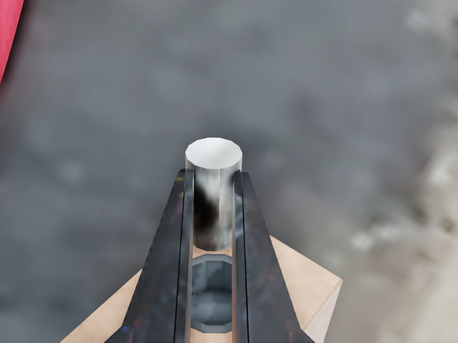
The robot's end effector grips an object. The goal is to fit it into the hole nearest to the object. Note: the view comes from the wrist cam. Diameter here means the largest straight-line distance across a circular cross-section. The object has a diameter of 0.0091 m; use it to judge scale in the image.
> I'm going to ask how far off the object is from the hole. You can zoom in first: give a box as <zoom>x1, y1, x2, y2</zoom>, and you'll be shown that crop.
<zoom>80, 63, 360, 343</zoom>
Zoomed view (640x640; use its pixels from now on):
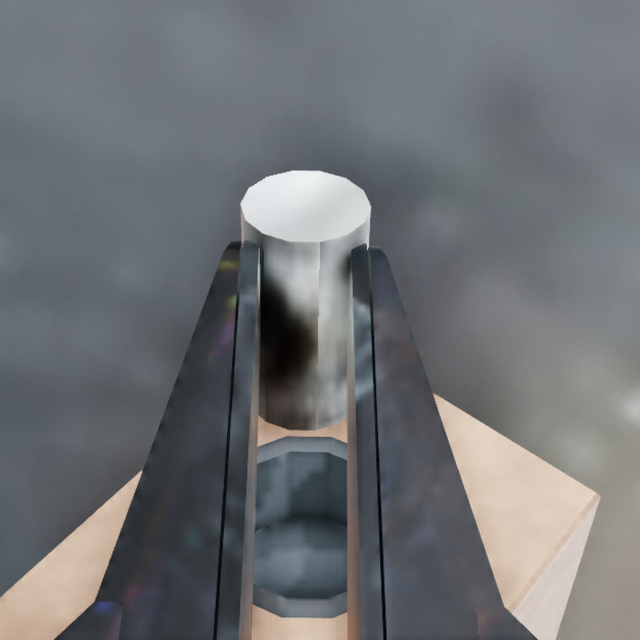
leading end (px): [303, 390]
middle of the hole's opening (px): [308, 521]
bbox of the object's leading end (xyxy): [246, 353, 360, 430]
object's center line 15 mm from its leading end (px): [305, 235]
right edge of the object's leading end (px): [361, 391]
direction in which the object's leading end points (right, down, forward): [-0.03, 0.81, 0.59]
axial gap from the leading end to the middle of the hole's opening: 0.015 m
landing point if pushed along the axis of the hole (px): [302, 496]
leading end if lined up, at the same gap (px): [310, 416]
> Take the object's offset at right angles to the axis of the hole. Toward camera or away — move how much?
3 mm toward the camera.
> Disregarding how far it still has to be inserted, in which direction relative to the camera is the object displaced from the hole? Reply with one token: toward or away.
away
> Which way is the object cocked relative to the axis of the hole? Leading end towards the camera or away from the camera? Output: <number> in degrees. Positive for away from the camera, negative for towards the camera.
-9
